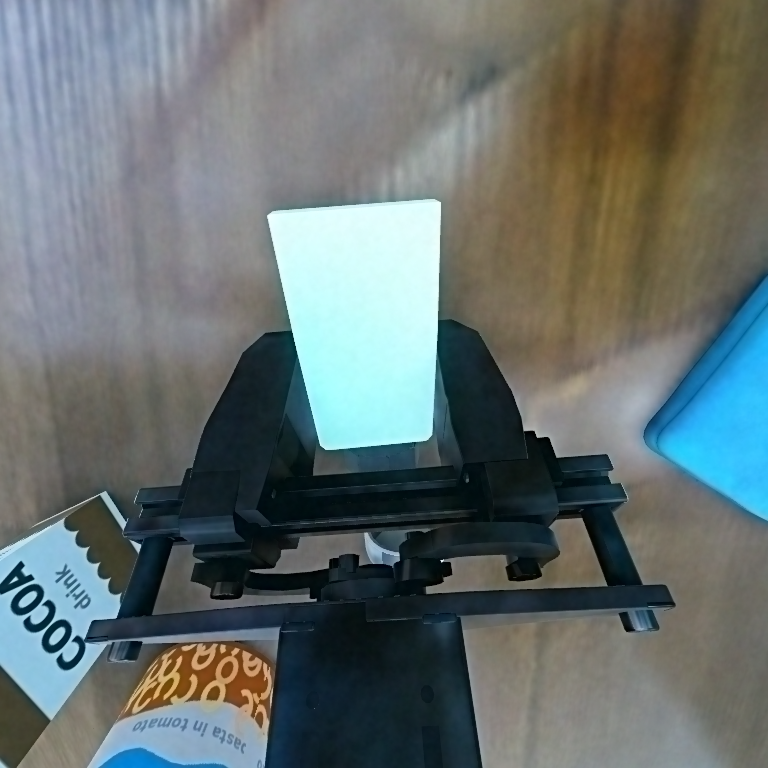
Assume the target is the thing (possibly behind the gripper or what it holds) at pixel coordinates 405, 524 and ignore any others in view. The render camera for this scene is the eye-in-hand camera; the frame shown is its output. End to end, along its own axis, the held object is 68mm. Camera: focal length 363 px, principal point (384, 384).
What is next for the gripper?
Move the held object 6 mm right and 3 mm to the far side. Then slide it straight in.
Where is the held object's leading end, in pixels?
(383, 461)
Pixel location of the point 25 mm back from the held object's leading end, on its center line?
(376, 381)
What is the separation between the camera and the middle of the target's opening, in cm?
12.8 cm
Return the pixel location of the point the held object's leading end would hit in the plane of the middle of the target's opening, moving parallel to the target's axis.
(388, 532)
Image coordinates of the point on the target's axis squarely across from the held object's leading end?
(401, 455)
